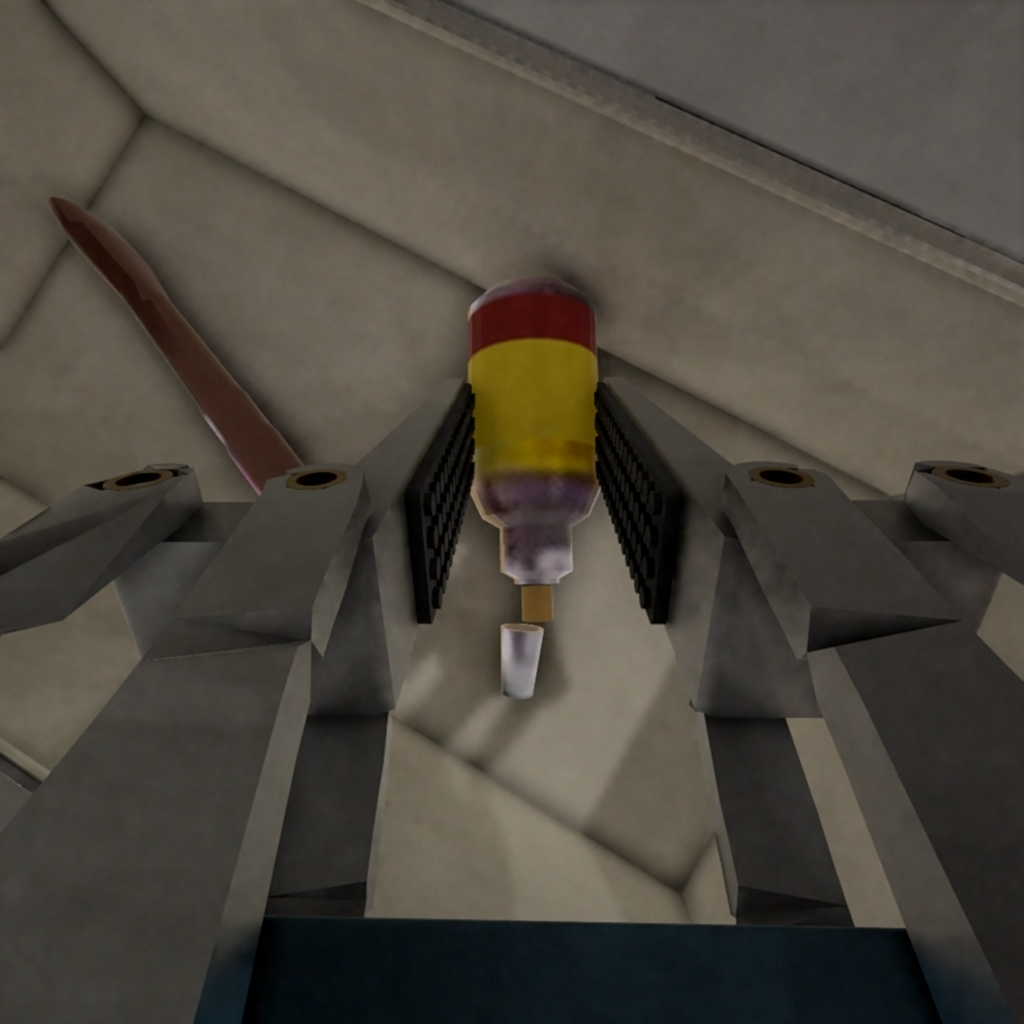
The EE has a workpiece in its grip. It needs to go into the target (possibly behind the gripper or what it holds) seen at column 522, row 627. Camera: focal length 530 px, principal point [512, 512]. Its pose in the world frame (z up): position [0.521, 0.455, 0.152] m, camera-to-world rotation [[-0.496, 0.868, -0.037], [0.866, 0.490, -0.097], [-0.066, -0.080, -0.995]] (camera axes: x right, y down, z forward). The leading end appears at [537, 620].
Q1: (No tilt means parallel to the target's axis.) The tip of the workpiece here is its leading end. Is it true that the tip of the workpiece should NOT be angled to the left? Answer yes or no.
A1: no
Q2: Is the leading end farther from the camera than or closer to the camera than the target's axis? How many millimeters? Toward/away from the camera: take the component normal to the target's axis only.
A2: closer, 4.3 mm
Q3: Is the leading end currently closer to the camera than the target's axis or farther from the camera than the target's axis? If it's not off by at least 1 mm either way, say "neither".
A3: closer
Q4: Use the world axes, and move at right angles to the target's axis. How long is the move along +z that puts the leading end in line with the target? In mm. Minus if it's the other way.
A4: -4.3
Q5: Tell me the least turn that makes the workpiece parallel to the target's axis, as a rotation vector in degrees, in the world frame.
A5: [-2, 4, -6]
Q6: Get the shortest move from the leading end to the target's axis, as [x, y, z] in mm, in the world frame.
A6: [1.5, -3.5, -4.3]
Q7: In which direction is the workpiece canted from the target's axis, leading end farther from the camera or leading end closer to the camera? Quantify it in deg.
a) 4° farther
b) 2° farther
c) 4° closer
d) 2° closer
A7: c
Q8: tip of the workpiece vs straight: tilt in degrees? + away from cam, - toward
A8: -4°
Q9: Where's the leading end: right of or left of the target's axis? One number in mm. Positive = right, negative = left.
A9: 3.6
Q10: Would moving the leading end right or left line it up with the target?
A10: left
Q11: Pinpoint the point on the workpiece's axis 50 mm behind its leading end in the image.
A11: [533, 418]
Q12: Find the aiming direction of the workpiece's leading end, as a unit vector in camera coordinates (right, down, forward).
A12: [0.02, 0.99, -0.12]
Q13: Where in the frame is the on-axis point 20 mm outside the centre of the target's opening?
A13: [528, 547]
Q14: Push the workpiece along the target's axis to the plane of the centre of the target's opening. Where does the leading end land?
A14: [536, 632]
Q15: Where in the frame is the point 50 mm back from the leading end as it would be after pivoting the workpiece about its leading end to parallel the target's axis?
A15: [553, 415]
